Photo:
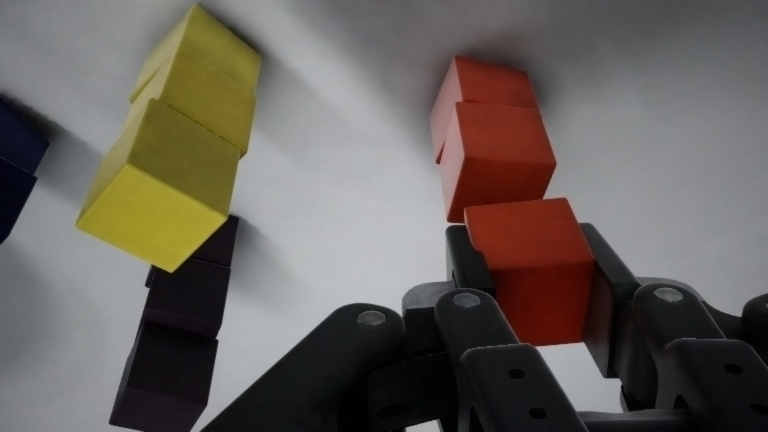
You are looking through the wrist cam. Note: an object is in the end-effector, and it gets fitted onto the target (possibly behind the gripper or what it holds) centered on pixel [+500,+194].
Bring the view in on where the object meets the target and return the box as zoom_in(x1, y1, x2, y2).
zoom_in(370, 130, 630, 390)
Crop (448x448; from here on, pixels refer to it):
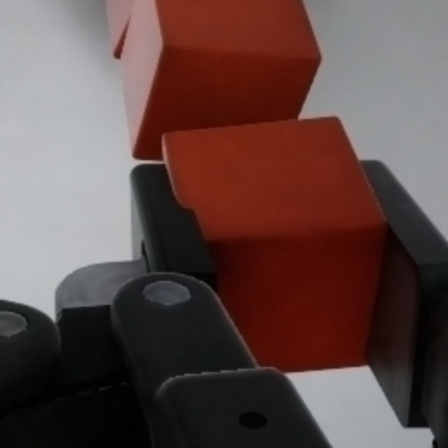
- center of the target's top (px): (224, 111)
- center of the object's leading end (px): (249, 192)
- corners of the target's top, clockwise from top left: (163, 43), (325, 57), (278, 172), (130, 161)
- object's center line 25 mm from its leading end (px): (284, 305)
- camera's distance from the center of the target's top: 18.9 cm
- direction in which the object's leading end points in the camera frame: [-0.02, -0.56, 0.83]
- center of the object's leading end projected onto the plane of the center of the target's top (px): (230, 110)
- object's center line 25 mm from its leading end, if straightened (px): (281, 327)

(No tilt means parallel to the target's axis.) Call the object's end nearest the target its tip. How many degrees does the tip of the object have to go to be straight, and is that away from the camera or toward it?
10°, toward the camera

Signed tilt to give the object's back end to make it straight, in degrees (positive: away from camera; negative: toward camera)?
+10°

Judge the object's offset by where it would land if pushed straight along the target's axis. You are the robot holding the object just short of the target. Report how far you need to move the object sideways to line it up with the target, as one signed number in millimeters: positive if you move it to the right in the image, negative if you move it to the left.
-1.0 mm

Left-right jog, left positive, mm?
1.0 mm

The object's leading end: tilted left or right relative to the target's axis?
left

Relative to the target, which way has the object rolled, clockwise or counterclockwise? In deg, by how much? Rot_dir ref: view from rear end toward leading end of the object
counterclockwise, 13 degrees

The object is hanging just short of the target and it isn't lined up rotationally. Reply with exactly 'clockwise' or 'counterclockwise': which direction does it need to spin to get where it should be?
clockwise
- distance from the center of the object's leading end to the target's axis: 1.0 mm
